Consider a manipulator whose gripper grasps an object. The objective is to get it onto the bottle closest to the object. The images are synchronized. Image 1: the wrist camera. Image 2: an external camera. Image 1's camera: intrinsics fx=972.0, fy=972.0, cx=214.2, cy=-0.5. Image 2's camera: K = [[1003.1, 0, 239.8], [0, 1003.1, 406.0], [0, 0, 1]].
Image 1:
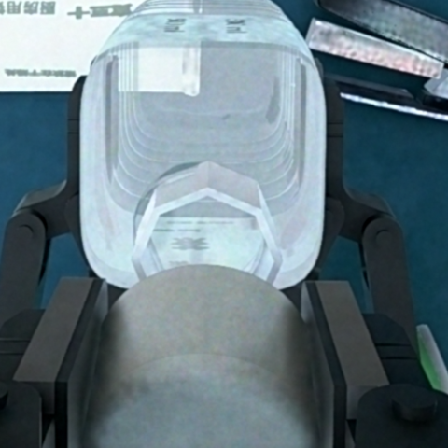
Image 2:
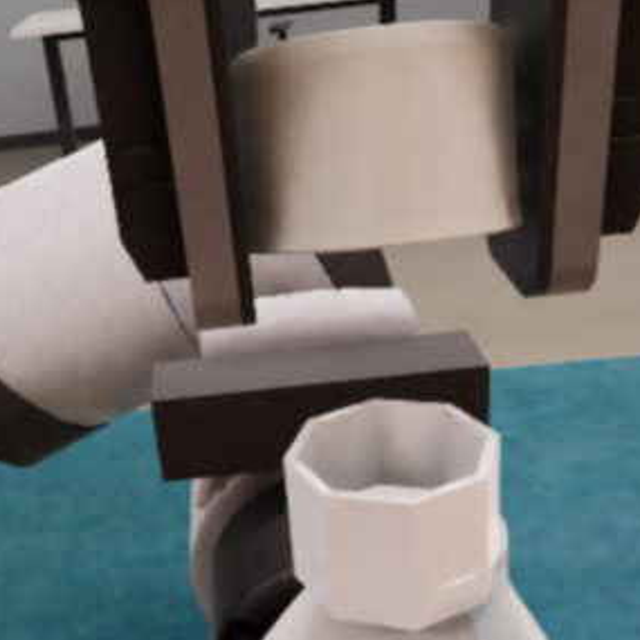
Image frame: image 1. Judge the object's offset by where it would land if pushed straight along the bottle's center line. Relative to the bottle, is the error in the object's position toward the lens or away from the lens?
Away from the lens

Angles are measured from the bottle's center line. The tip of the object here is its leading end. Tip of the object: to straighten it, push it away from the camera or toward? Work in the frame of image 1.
Away

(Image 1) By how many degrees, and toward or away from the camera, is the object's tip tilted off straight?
13 degrees, toward the camera.
